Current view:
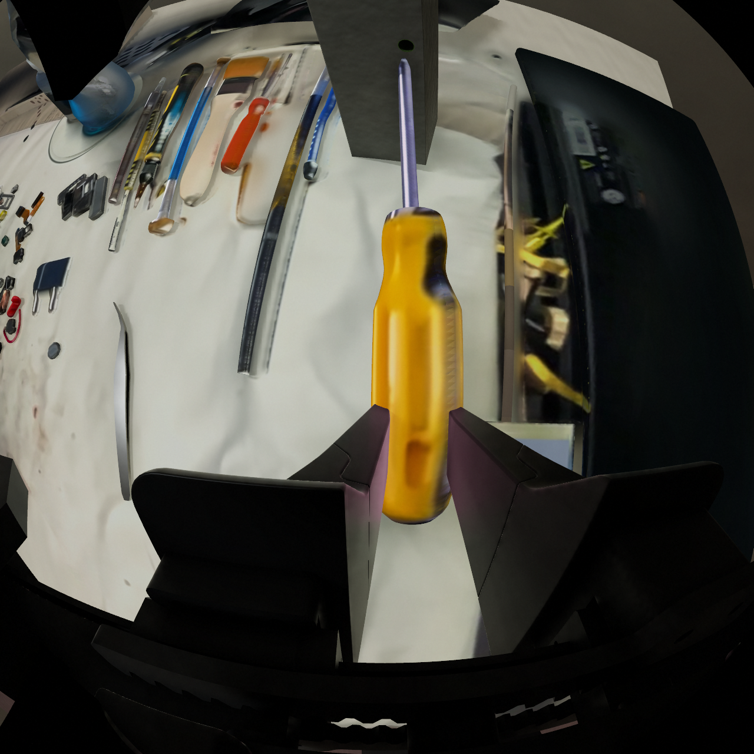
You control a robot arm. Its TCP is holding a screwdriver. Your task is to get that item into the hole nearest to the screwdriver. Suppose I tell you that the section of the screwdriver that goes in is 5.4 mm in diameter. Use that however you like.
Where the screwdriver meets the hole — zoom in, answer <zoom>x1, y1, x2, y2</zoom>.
<zoom>350, 30, 450, 130</zoom>
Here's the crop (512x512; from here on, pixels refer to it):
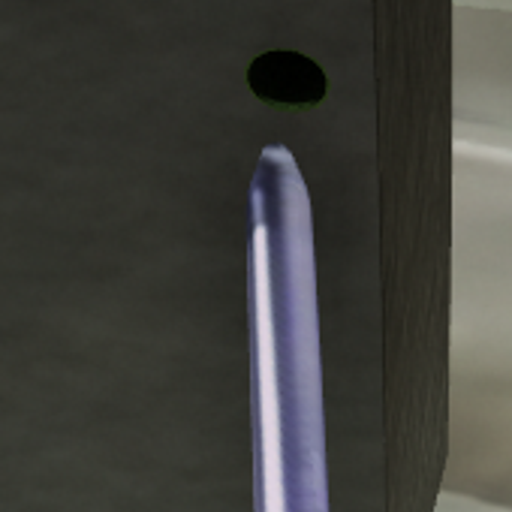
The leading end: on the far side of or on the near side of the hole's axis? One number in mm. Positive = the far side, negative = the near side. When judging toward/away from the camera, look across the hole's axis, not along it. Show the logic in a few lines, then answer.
Leading end at [275, 151], hole at [287, 80]
Gap along the axis ≈ 5.3 mm
Pushed straight in, it lands at [288, 121]
Its miss has a component of 38.4 px to the far side
Scale that way ≈ 8.76 px/mm
Offset = 38.4 / 8.76 = 4.4 mm
Final answer: 4.4
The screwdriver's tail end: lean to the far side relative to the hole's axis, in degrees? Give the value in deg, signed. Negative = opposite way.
2
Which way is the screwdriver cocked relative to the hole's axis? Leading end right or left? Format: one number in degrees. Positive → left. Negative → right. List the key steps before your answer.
Leading end at [275, 151]
30 mm back along its center line: [288, 388]
If it were straight, that would be at [195, 354]
The difference has a component of 98.8 px right
At about 13.38 px/mm, that's 98.8 / 13.38 = 7.4 mm
Its tail end leans asin(7.4 / 30) = 14° that way, so its leading end points left
Final answer: 14
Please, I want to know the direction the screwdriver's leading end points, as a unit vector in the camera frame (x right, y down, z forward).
[0.00, -1.00, 0.00]
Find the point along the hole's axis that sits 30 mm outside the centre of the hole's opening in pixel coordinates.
[208, 270]
